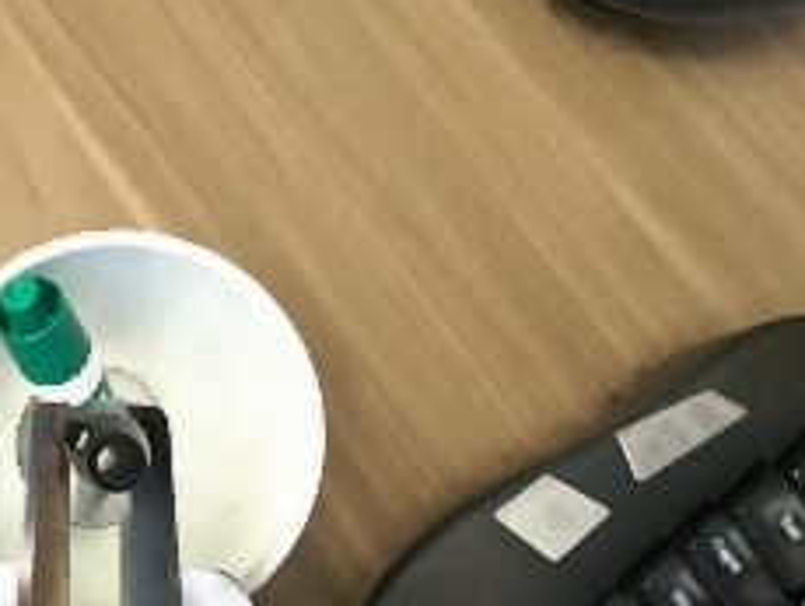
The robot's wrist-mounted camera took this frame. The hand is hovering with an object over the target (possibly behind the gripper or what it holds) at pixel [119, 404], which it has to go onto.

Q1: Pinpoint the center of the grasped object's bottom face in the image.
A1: [96, 432]

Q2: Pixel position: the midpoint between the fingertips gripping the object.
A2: [95, 423]

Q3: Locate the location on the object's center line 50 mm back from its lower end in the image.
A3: [116, 462]

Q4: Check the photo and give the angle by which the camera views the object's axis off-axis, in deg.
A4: 5 degrees

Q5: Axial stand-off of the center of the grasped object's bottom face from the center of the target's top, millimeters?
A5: Can't tell exactly when looking along the axis: about 10 to 26 mm. A side view would settle it.

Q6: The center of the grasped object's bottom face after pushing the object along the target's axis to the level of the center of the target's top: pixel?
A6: [89, 439]

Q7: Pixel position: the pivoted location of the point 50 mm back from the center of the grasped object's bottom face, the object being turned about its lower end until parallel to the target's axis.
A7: [122, 405]

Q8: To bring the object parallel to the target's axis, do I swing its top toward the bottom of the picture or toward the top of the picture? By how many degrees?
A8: up, 8 degrees

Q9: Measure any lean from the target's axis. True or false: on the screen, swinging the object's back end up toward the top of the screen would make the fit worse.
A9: False

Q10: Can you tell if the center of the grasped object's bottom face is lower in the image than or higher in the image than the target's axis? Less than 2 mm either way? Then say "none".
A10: lower

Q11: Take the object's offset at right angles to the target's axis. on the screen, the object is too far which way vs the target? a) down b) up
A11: a
